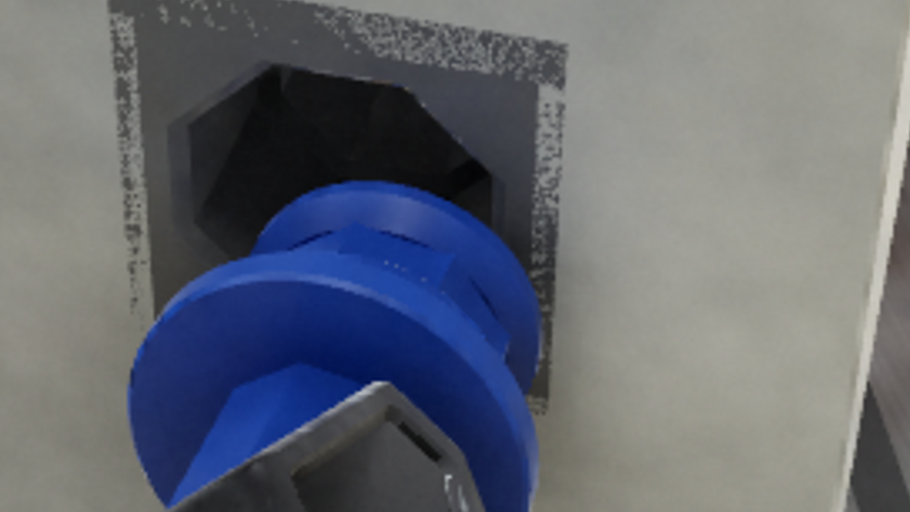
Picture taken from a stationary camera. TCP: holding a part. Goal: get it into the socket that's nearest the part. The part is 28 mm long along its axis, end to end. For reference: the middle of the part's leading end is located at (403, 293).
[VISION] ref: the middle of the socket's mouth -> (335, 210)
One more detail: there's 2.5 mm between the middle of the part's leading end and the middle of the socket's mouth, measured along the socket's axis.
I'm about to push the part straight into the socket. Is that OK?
No. Tilt the part's back end 3.3° right and 5.5° away from the camera, pivoting on its leading end. Move the part 5.6 mm left and 1.7 mm towards the camera. Then push it straight in.
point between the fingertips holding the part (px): (306, 510)
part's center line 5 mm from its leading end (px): (378, 342)
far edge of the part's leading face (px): (358, 394)
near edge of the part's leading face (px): (450, 186)
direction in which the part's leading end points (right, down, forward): [0.30, -0.47, 0.83]
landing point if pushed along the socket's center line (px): (413, 266)
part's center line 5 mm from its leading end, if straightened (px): (380, 349)
